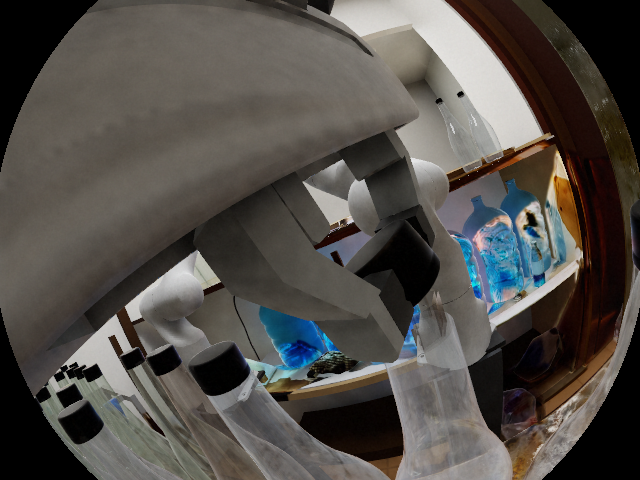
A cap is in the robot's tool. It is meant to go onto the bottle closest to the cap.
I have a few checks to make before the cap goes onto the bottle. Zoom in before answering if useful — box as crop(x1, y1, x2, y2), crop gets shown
crop(290, 240, 460, 410)
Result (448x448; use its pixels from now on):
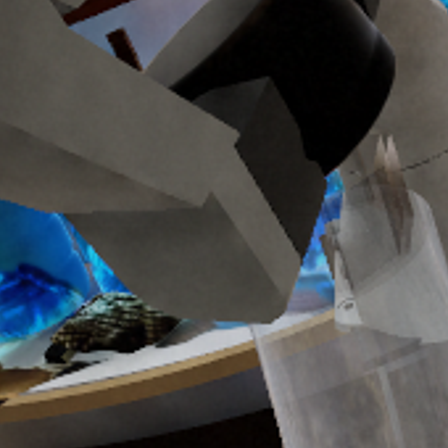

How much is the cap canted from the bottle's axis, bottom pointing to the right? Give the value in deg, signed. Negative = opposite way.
20

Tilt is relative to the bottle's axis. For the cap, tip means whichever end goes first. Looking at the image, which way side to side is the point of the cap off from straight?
Right

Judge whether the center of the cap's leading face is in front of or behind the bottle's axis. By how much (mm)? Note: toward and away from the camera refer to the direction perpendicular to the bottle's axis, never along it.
in front, 3 mm

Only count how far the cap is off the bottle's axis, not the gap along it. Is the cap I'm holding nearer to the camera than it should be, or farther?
It's nearer than it should be.

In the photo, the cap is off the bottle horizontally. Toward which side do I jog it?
The left side

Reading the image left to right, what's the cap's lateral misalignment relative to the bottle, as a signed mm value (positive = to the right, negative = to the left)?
+1 mm

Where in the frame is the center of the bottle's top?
(305, 167)

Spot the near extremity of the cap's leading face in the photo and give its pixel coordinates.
(326, 179)

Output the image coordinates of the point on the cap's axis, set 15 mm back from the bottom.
(221, 41)

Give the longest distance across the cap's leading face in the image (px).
240 px

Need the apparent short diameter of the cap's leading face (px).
96 px

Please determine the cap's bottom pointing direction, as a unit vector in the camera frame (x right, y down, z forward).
[0.71, 0.71, 0.00]

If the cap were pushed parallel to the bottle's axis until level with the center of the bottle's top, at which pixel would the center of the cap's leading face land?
(318, 172)

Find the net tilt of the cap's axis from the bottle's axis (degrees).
21 degrees
